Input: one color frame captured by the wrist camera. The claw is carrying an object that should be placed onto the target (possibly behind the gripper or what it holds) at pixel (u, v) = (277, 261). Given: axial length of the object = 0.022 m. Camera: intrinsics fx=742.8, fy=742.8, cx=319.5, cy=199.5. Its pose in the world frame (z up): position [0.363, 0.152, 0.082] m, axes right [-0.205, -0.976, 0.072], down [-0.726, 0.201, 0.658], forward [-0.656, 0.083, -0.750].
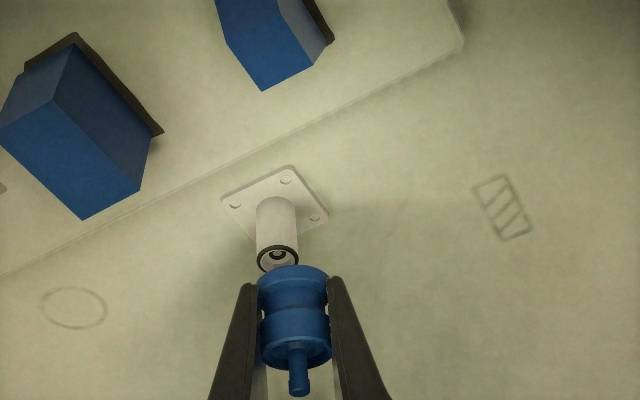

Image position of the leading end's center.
[292, 283]
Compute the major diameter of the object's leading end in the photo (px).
77 px
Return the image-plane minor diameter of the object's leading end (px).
40 px
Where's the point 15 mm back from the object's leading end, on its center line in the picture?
[297, 355]
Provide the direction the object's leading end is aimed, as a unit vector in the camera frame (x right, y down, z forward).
[-0.08, -0.79, 0.61]
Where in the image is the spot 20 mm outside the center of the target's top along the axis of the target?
[281, 342]
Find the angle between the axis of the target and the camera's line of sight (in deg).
46°
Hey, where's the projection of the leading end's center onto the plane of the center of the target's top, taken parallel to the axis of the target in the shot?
[291, 259]
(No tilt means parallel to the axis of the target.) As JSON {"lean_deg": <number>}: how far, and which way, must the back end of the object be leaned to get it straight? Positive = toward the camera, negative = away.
{"lean_deg": 11}
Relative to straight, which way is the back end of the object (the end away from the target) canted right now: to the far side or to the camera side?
Far side
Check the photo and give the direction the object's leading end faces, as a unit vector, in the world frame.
[0.18, -0.03, -0.98]
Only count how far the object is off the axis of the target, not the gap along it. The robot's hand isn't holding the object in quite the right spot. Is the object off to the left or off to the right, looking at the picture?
It's off to the right.
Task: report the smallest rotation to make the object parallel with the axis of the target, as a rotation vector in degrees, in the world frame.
[2, 11, 0]
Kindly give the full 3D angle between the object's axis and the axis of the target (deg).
11°
